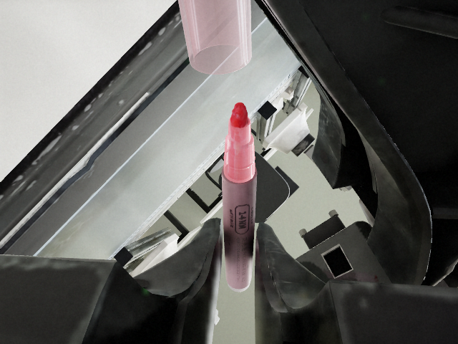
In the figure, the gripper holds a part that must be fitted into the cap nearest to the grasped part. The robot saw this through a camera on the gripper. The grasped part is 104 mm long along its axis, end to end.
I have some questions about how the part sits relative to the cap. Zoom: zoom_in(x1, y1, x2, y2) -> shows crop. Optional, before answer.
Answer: zoom_in(120, 0, 360, 240)
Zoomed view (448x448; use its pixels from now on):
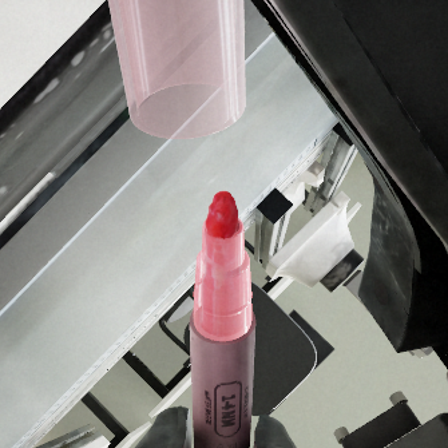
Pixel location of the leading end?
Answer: [224, 192]
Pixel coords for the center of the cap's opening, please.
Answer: [187, 108]
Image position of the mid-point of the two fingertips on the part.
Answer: [221, 413]
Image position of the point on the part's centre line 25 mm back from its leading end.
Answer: [223, 315]
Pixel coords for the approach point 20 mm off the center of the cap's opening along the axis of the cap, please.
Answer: [201, 248]
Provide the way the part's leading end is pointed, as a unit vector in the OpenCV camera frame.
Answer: [-0.02, -0.68, -0.74]
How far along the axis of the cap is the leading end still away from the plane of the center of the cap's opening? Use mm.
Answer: 18.6 mm
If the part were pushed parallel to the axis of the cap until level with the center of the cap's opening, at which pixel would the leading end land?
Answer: [216, 63]
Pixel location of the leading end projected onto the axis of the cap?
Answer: [200, 240]
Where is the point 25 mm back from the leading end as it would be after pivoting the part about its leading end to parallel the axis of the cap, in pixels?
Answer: [232, 315]
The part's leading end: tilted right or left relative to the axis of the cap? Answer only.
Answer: Right
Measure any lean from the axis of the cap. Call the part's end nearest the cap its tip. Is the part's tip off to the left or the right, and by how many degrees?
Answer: The right, 3°
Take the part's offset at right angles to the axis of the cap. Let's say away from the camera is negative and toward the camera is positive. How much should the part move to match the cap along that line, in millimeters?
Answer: +9.9 mm
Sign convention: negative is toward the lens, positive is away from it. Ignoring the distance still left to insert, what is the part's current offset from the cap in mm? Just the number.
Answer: 9.9
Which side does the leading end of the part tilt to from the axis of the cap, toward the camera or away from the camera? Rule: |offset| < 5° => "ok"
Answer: ok
